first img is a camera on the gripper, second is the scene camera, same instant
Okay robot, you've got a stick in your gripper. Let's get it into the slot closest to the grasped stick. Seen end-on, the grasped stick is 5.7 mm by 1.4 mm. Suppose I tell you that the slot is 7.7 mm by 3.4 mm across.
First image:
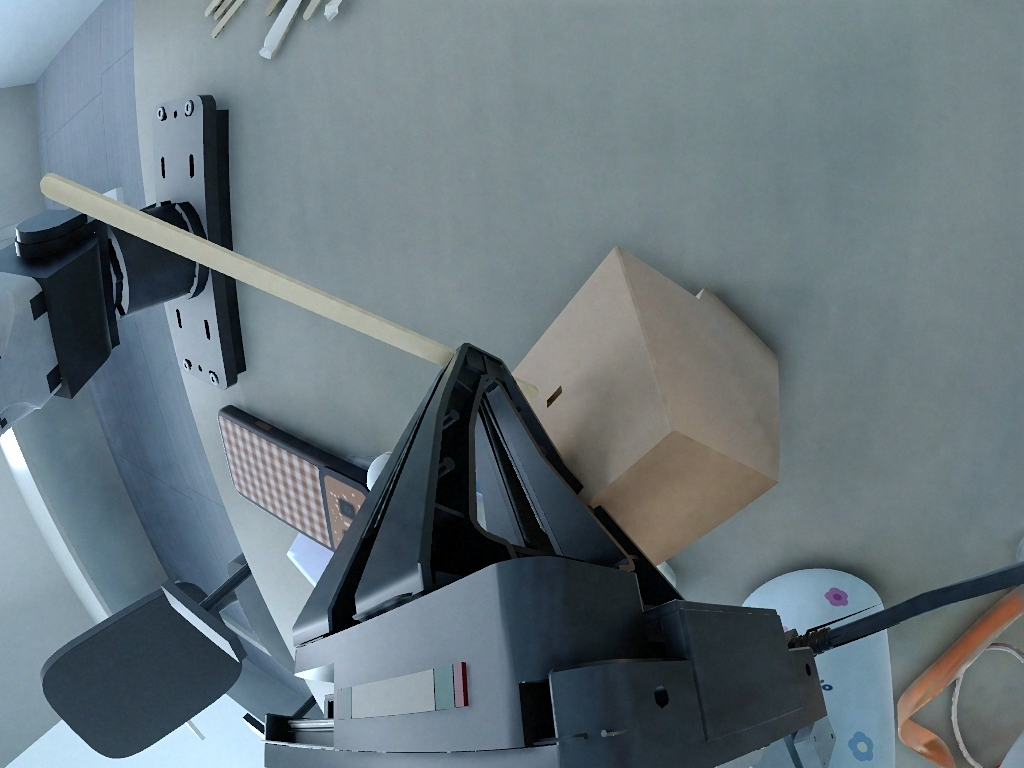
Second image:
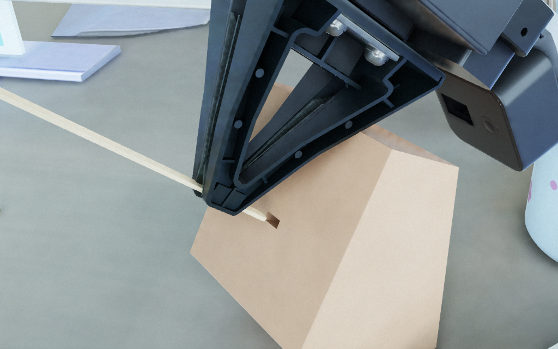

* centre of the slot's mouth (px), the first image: (554, 396)
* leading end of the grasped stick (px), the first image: (535, 395)
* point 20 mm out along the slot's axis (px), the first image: (495, 369)
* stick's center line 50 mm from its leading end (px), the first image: (385, 330)
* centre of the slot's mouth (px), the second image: (272, 220)
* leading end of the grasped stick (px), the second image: (264, 217)
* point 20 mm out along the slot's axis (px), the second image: (229, 214)
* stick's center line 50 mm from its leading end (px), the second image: (147, 162)
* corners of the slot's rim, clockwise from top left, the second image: (267, 211), (280, 220), (276, 229), (264, 219)
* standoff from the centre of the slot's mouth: 6 mm
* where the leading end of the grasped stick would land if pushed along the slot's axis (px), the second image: (276, 218)
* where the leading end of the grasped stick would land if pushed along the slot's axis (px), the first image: (551, 403)
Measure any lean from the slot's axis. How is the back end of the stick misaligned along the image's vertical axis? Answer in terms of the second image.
Tilted up
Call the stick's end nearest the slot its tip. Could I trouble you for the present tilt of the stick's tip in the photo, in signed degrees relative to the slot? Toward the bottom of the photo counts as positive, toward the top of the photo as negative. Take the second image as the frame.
+14°
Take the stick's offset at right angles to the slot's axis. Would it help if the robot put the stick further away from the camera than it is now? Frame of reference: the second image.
Yes
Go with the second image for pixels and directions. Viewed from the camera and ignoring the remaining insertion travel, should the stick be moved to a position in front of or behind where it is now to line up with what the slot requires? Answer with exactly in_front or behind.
behind
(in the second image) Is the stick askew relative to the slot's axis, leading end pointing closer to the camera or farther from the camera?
closer
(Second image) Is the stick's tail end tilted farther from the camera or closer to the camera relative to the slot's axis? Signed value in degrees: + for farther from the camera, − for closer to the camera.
+3
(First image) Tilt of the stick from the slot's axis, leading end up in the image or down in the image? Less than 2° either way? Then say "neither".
neither
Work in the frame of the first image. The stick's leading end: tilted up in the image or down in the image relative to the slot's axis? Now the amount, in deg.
up, 1°
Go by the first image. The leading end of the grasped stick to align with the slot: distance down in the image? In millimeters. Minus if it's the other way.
-2
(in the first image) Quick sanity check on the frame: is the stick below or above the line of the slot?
Below
